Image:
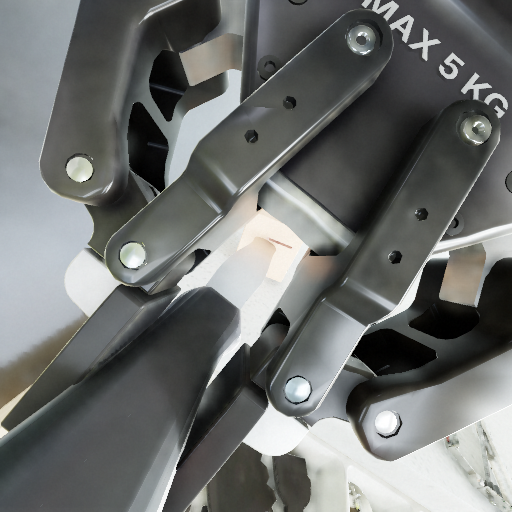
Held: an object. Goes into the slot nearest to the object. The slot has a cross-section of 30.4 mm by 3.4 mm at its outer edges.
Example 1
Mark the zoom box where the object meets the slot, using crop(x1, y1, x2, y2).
crop(200, 220, 310, 330)
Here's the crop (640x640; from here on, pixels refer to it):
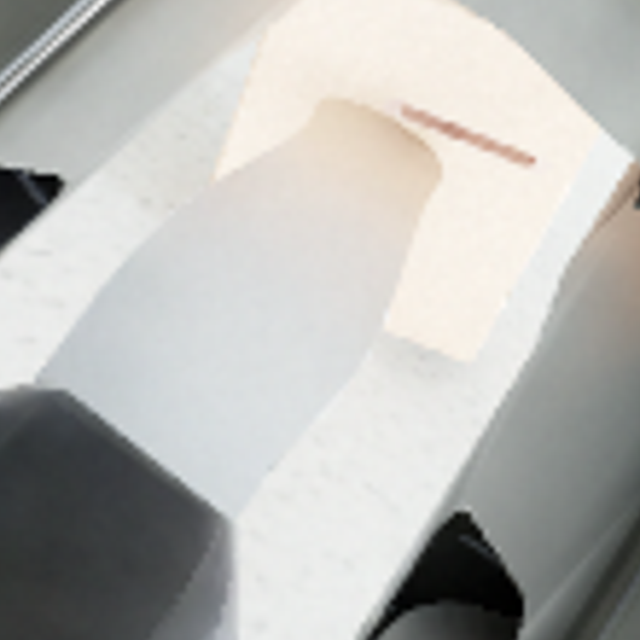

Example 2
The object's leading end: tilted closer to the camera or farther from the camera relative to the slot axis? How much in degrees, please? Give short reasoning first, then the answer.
If it were straight, the object would be seen about 27° from end-on
It's seen about 13° from end-on
Its tail end leans 27 - 13 = 14° closer to the camera, so its leading end points farther from the camera
Answer: Farther, 14°

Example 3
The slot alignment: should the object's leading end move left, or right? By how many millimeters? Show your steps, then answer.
Leading end at (393, 122), slot at (467, 136)
Gap along the axis ≈ 1.1 mm
Pushed straight in, it lands at (394, 120)
Its miss has a component of 74.5 px left
Scale that way ≈ 4.77 px/mm
Offset = 74.5 / 4.77 = 15.6 mm
Answer: Right, 15.6 mm

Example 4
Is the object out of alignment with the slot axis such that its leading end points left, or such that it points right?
Right

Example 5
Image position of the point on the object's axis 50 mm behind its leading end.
(355, 179)

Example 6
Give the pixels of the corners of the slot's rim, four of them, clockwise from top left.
(403, 102), (537, 156), (530, 169), (397, 115)

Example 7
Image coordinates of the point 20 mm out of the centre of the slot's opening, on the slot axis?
(460, 181)

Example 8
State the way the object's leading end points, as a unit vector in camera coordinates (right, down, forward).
[0.19, -0.26, 0.95]
